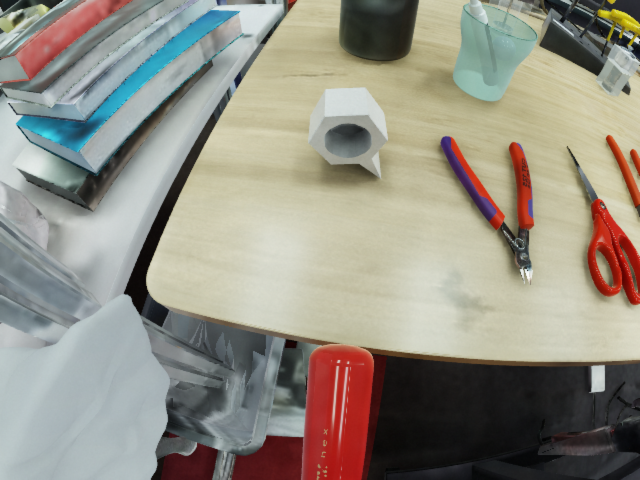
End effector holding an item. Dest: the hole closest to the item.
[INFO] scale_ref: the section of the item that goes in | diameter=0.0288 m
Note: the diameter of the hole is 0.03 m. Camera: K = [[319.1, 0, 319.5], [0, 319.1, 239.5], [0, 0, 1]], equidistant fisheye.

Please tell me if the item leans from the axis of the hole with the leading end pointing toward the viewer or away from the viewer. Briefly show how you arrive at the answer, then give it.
If it were straight, the item would be seen about 81° from end-on
It's seen about 96° from end-on
Its back end leans 96 - 81 = 15° away from the viewer, so its leading end points toward the viewer
Answer: Toward

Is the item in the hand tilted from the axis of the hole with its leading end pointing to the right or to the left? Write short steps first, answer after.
Leading end at x=342, y=344
50 mm back along its center line: x=333, y=448
If it were straight, that would be at x=340, y=457
The difference has a component of 7.0 px to the left
At about 2.31 px/mm, that's 7.0 / 2.31 = 3.0 mm
Its back end leans asin(3.0 / 50) = 3° that way, so its leading end points to the right
Answer: Right
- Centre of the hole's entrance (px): x=348, y=141
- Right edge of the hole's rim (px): x=372, y=141
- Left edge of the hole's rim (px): x=323, y=142
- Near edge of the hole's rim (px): x=347, y=123
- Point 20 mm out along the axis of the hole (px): x=348, y=165
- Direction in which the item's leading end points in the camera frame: [0.07, -0.97, 0.22]
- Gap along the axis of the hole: 120.0 mm
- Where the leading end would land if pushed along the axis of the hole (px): x=343, y=141
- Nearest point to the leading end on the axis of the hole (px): x=350, y=344
